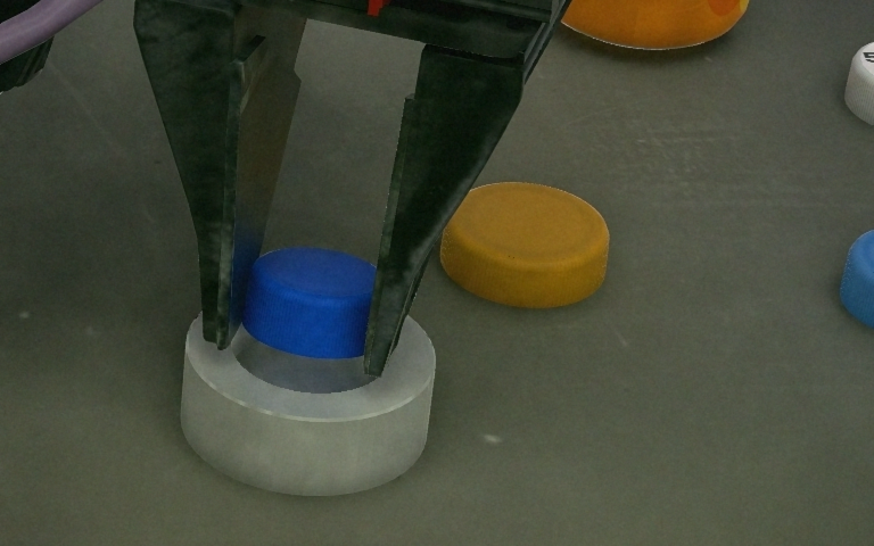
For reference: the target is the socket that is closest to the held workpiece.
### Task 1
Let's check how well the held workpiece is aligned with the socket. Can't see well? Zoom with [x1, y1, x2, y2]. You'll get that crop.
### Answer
[140, 170, 460, 490]
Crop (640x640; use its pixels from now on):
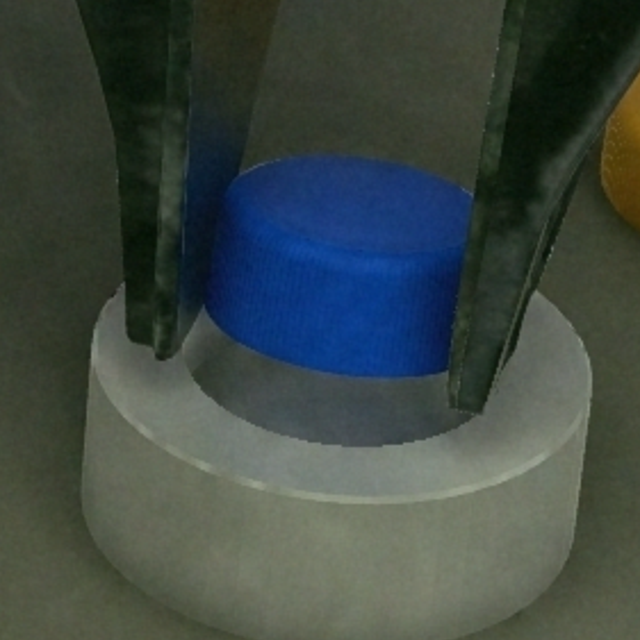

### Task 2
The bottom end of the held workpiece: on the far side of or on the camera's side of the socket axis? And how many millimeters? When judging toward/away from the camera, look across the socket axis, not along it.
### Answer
0 mm

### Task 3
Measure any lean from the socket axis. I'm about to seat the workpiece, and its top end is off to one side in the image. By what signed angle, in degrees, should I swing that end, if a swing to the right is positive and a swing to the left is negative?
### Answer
-2°

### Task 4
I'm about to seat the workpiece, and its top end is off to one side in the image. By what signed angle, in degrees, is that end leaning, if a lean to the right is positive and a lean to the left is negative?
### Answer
2°

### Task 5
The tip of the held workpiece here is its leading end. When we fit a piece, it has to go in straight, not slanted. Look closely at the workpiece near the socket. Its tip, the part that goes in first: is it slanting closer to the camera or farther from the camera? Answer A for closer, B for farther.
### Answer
A

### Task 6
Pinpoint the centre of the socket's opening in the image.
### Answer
(343, 355)

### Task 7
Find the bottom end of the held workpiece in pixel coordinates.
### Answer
(346, 317)

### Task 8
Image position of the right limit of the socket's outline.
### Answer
(503, 371)

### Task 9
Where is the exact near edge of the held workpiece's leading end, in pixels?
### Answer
(342, 375)

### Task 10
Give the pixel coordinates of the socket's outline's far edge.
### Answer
(352, 269)

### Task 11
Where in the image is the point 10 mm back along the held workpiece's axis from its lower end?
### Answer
(359, 233)

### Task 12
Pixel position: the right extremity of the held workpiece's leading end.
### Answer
(489, 337)

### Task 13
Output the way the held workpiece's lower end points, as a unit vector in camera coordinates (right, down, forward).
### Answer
[-0.15, 0.92, 0.37]

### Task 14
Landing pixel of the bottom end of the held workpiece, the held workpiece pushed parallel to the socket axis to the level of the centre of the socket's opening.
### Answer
(343, 353)

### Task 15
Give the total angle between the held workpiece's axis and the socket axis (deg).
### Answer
10°
